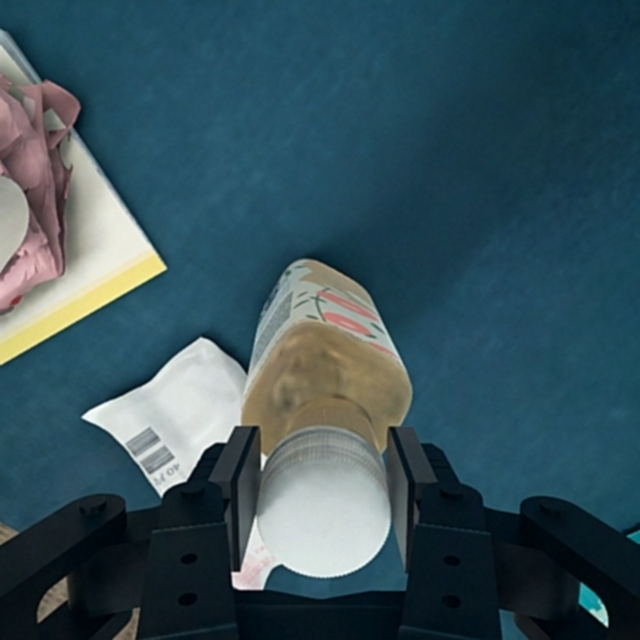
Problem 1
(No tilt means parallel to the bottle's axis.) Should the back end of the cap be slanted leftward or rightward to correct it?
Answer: It should be slanted rightward.

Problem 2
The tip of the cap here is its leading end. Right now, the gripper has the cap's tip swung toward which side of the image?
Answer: Right

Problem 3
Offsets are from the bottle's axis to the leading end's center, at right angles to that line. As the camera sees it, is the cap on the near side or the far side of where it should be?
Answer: the near side

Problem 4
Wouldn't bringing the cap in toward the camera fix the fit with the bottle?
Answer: No

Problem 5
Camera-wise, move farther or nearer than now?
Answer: Farther

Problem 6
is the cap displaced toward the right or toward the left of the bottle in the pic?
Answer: toward the left

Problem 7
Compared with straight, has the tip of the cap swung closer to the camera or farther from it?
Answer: farther

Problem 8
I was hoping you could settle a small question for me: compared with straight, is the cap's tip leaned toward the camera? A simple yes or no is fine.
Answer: No
